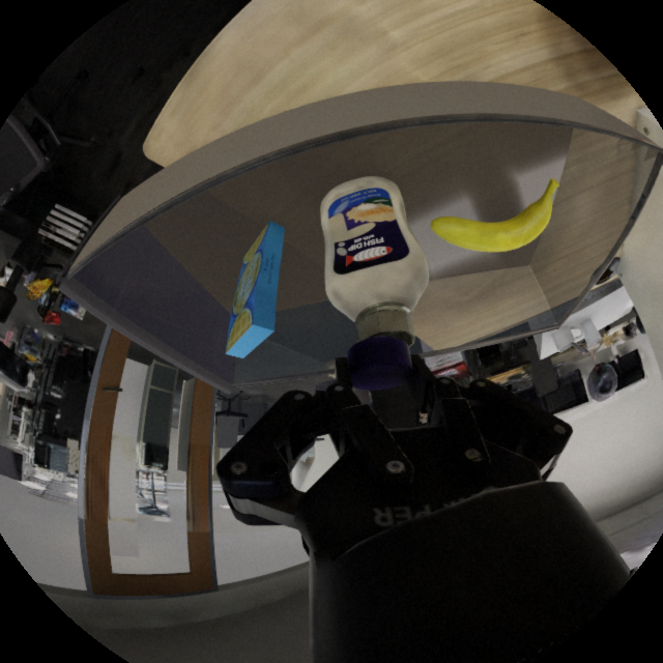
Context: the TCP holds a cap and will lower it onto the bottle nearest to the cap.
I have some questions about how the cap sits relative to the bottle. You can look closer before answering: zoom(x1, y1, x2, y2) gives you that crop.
zoom(310, 290, 460, 440)
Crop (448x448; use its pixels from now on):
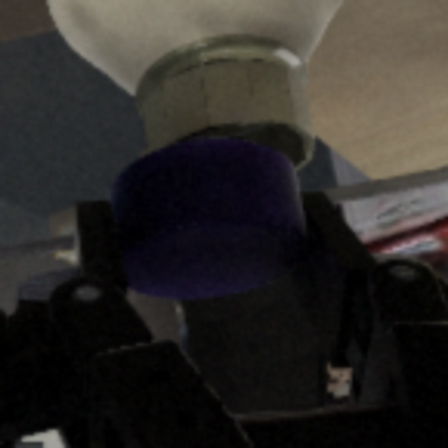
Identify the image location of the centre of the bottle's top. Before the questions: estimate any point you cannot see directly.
(233, 161)
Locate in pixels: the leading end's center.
(201, 188)
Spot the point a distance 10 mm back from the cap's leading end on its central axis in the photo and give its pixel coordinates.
(206, 231)
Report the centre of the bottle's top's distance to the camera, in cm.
17.1 cm
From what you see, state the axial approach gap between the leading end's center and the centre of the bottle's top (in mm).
4.9
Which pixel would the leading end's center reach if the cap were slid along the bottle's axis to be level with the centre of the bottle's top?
(198, 167)
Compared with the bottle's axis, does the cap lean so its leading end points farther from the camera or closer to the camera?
farther
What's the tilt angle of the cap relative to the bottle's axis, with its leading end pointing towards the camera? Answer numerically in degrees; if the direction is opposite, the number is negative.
-4
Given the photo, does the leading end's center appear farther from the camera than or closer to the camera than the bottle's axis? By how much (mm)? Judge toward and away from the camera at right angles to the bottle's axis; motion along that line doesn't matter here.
0.2 mm farther
